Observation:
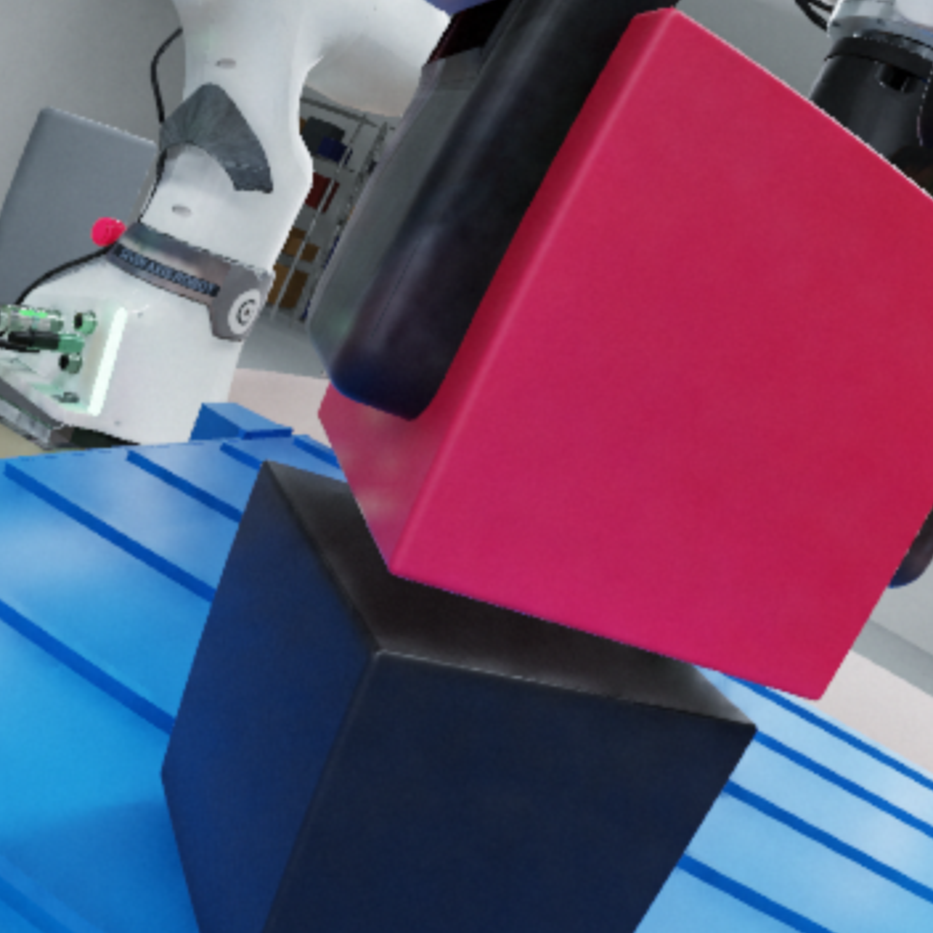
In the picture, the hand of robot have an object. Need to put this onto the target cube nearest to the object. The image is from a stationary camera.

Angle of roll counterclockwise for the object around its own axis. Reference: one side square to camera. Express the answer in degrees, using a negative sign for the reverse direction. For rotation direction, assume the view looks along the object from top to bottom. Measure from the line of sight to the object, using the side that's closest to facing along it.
+27.8

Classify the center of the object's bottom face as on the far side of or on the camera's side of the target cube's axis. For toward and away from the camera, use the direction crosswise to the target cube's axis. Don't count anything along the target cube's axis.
Camera's side

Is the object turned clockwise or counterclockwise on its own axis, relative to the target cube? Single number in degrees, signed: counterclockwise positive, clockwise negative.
-7.2

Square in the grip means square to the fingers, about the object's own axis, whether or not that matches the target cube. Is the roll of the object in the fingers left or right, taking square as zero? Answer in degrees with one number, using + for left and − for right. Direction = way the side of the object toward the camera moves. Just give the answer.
+2.5

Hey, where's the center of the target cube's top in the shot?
(499, 583)

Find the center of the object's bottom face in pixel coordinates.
(546, 545)

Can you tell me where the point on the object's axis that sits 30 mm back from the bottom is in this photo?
(719, 206)

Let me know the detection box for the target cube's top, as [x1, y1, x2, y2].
[260, 455, 765, 729]

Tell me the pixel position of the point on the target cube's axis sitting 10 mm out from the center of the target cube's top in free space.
(550, 476)

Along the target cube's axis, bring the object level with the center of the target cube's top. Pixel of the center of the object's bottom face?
(519, 601)

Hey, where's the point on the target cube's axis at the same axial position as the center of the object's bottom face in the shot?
(525, 528)
